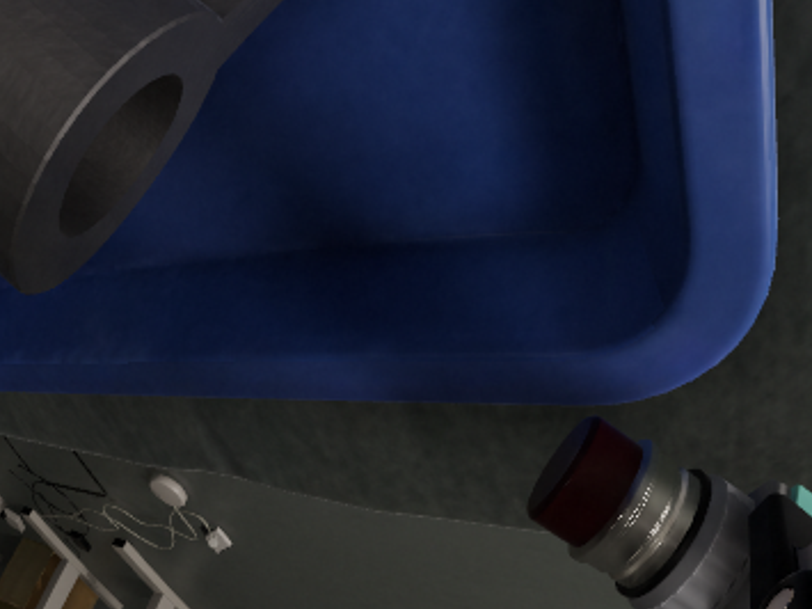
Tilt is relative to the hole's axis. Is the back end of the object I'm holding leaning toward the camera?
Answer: Yes.
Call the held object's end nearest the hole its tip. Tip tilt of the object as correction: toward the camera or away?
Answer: As correction, the tip should be tilted 10.6° toward the camera.
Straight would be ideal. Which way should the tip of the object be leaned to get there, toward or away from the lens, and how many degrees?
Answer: Toward the lens, 10.6°
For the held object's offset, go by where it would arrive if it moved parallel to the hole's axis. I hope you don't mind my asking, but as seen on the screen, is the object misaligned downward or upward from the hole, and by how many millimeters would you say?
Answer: Upward, 2.5 mm
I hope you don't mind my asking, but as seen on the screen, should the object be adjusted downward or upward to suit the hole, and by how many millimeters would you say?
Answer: Downward, 2.5 mm
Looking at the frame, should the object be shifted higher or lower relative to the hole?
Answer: Lower
